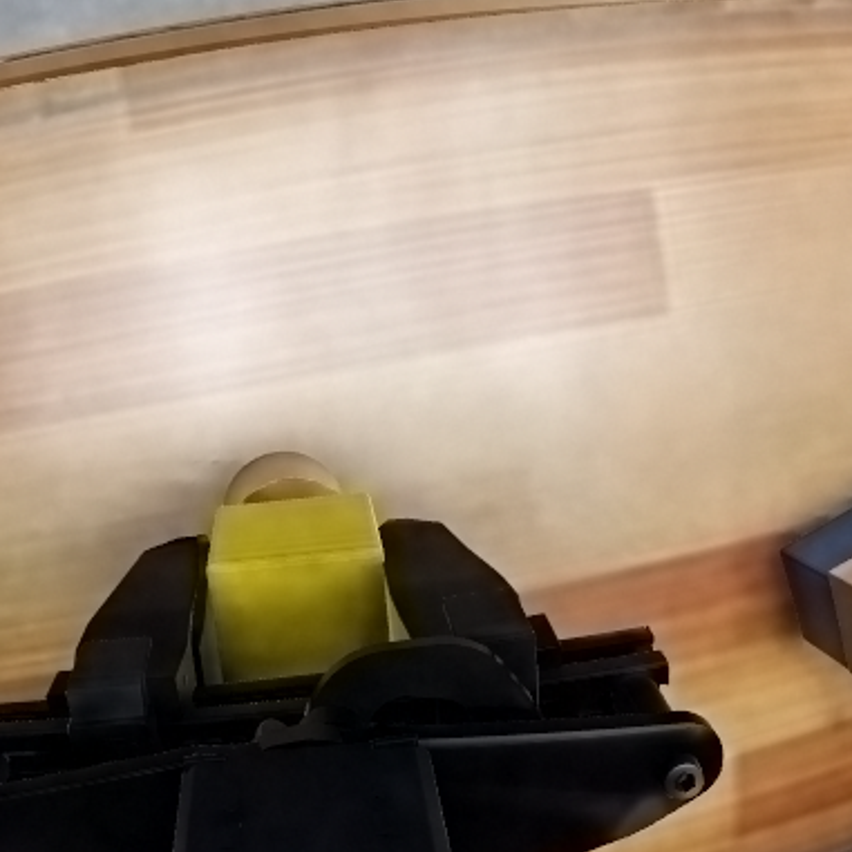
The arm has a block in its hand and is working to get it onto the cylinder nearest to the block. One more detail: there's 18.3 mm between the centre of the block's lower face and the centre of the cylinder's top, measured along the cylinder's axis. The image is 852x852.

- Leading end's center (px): [300, 573]
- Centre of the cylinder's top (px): [293, 546]
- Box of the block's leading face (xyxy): [215, 489, 380, 650]
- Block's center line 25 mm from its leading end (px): [302, 633]
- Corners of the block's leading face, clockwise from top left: [215, 505], [369, 489], [380, 636], [234, 650]
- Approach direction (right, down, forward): [-0.02, -0.16, 0.99]
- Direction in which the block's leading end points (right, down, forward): [0.04, -0.26, 0.96]
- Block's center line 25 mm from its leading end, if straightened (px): [312, 618]
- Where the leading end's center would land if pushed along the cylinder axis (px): [292, 546]
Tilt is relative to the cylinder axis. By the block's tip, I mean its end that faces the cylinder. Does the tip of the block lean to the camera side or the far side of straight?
It leans to the camera side, by 5°.
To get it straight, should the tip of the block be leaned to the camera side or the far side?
Lean it 5° to the far side.
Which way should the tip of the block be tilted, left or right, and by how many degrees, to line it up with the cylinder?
Left, 5 degrees
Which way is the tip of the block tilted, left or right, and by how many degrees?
Right, 5 degrees
